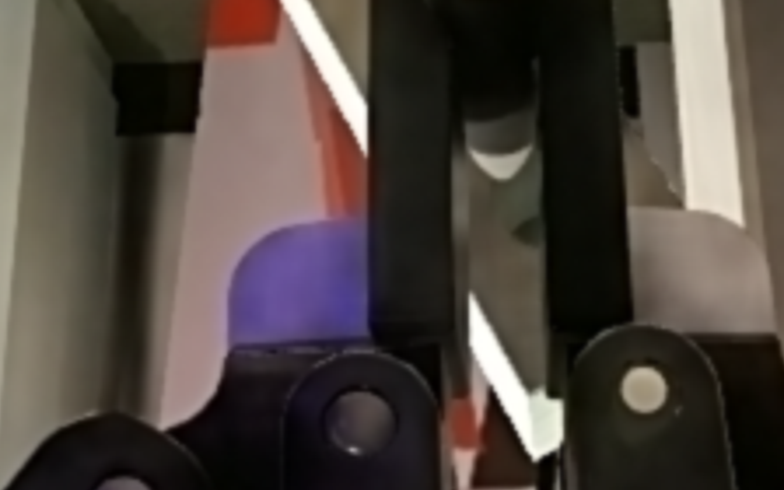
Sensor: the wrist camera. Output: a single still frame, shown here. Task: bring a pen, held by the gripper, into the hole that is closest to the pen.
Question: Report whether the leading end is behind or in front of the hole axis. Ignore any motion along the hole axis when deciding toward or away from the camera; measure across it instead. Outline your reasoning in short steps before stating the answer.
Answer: Leading end at (502, 165), hole at (551, 191)
Gap along the axis ≈ 25.0 mm
Pushed straight in, it lands at (509, 229)
Its miss has a component of 35.6 px toward the viewer
Scale that way ≈ 7.21 px/mm
Offset = 35.6 / 7.21 = 4.9 mm
=> in front
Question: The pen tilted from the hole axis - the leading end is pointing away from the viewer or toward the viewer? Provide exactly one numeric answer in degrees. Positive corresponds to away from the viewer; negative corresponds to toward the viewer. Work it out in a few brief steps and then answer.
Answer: Leading end at (502, 165)
30 mm back along its center line: (492, 61)
If it were straight, that would be at (491, 61)
The difference has a component of 0.4 px toward the viewer
At about 9.3 px/mm, that's 0.4 / 9.3 = 0.0 mm
Its back end leans asin(0.0 / 30) = 0° that way
=> 0
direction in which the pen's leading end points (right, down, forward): [0.02, 0.38, 0.93]
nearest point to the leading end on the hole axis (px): (550, 122)
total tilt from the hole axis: 0°
